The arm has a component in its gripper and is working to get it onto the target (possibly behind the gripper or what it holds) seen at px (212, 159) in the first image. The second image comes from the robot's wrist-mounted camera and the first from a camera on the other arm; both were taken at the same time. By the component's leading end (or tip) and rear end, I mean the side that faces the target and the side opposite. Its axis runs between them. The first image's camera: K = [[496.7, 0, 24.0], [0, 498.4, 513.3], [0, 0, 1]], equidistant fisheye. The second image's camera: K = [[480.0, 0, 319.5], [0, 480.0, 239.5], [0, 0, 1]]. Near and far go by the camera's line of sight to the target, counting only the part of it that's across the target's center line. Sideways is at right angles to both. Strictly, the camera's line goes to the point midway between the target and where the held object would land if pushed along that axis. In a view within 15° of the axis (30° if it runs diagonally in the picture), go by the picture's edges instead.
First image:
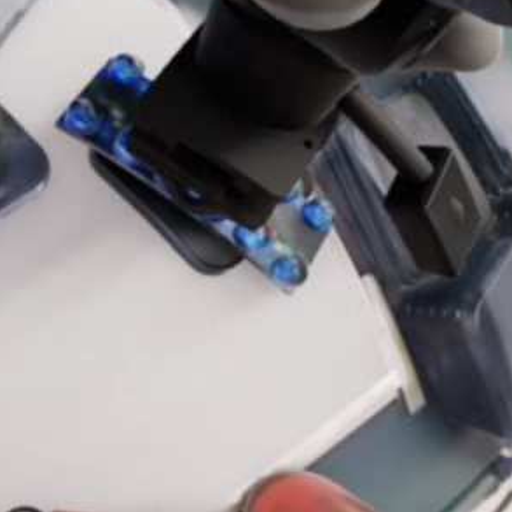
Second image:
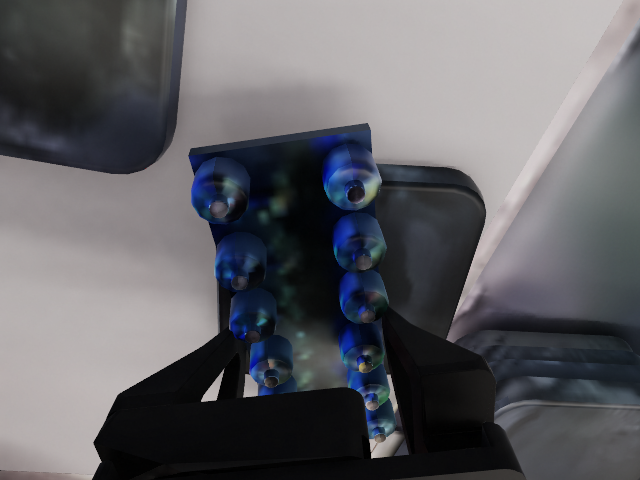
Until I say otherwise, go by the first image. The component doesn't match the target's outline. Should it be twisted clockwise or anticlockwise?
clockwise
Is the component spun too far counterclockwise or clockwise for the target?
Counterclockwise
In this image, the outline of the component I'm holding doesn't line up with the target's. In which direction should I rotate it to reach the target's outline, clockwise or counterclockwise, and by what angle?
Clockwise, 12°.
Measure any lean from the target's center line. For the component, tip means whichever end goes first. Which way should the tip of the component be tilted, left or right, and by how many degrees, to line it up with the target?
Right, 2 degrees
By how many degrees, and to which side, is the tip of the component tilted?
2° to the left
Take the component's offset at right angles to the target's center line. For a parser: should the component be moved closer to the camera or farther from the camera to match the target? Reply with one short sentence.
It should be moved farther from the camera.
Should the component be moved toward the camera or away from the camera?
away from the camera
